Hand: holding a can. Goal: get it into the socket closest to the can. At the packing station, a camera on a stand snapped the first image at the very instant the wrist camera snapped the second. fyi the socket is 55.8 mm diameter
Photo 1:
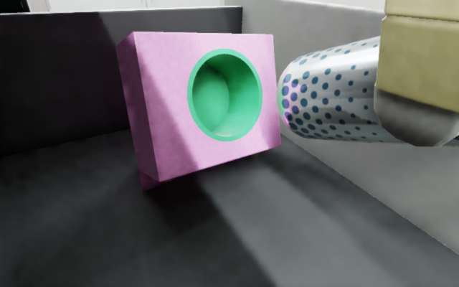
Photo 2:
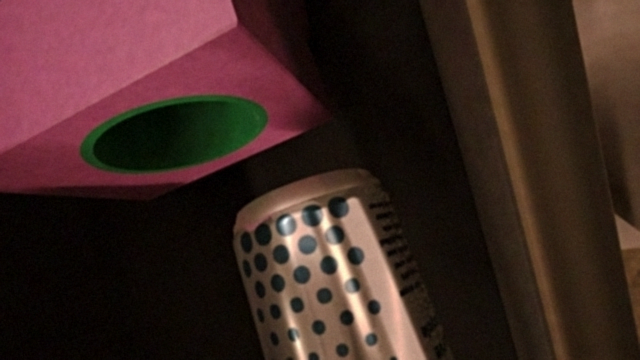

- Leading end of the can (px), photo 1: [300, 97]
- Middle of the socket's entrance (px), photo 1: [228, 96]
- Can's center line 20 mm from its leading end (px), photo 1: [326, 95]
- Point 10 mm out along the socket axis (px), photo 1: [237, 95]
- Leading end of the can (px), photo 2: [303, 194]
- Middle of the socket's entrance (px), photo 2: [183, 140]
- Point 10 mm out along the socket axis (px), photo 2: [190, 166]
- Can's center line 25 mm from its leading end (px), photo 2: [328, 267]
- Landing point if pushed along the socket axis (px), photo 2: [273, 106]
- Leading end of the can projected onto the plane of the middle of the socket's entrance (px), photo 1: [265, 99]
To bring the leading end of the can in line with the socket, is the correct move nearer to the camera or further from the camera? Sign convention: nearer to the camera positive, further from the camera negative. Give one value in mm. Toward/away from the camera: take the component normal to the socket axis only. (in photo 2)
-8.7
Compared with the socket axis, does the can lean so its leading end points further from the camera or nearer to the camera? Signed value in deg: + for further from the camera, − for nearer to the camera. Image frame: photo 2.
1
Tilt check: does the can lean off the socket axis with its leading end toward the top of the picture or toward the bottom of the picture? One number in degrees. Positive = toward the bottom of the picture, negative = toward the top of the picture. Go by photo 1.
1
